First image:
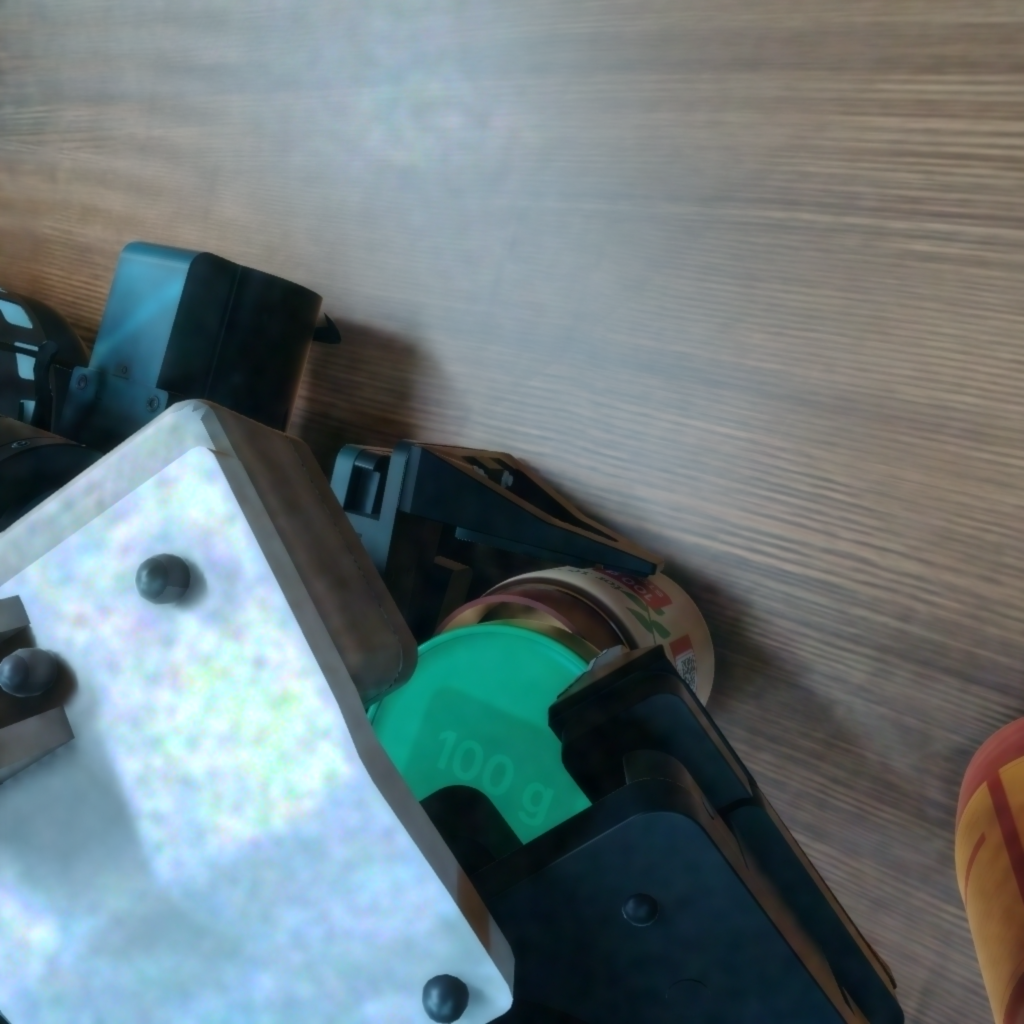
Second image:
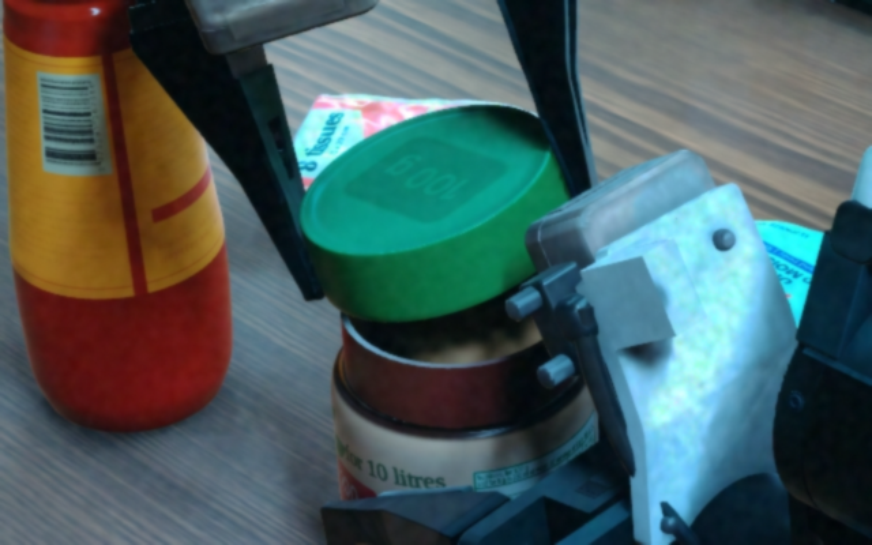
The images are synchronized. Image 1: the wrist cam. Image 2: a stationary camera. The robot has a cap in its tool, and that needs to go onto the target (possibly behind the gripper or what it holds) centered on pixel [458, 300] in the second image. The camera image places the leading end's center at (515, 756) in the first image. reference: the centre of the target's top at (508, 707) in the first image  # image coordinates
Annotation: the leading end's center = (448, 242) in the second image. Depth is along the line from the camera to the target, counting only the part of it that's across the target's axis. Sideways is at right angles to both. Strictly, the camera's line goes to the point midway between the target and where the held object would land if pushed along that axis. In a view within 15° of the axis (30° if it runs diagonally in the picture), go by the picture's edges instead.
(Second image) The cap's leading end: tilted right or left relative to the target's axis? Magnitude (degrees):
right, 15°
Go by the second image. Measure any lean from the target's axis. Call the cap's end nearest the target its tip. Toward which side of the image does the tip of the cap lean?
Right
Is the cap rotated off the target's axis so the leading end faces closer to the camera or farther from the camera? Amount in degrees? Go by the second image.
closer, 1°
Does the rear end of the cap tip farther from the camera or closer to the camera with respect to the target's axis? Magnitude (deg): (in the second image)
farther, 1°
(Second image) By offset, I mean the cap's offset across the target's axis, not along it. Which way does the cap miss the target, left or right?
left
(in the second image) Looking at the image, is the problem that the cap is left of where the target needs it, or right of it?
It's left of it.
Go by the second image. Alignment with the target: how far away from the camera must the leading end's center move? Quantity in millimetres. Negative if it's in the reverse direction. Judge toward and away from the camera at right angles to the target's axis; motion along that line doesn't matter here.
-12
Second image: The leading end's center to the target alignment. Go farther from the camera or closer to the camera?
closer
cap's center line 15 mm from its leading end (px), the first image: (497, 769)
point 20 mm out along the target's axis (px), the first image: (467, 727)
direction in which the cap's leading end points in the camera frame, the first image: [0.27, 0.10, 0.96]
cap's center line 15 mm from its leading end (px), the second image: (430, 192)
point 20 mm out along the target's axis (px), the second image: (454, 231)
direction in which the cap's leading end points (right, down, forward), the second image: [0.31, 0.81, 0.50]
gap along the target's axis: 10 mm
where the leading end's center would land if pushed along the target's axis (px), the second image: (451, 276)
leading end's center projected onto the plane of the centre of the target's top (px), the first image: (533, 745)
